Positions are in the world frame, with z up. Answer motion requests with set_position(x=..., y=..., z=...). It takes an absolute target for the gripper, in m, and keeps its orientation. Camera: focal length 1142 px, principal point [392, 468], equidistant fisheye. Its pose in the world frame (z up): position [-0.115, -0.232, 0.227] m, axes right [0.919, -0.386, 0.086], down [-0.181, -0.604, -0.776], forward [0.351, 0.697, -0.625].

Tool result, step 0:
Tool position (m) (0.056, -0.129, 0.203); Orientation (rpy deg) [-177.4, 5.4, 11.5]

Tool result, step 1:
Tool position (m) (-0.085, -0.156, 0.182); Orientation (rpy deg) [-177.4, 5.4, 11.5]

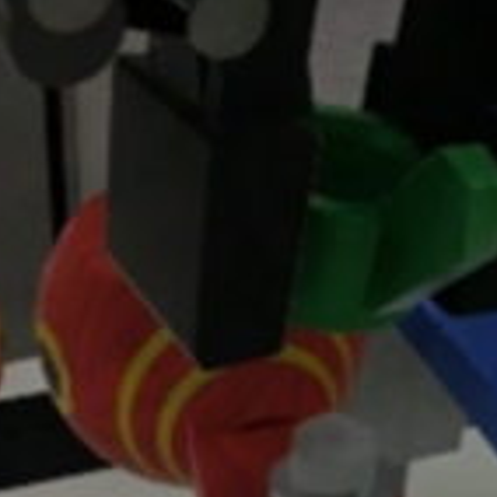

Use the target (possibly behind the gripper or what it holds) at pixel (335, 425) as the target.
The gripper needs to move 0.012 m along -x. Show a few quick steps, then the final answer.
Now at (-0.085, -0.156, 0.182)
Move by (-0.012, 0.000, 0.000)
x: -0.085 - 0.012 = -0.097
y: -0.156 + 0.000 = -0.156
z: 0.182 + 0.000 = 0.182
Answer: set_position(x=-0.097, y=-0.156, z=0.182)
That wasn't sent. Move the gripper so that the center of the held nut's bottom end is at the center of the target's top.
set_position(x=-0.085, y=-0.164, z=0.171)
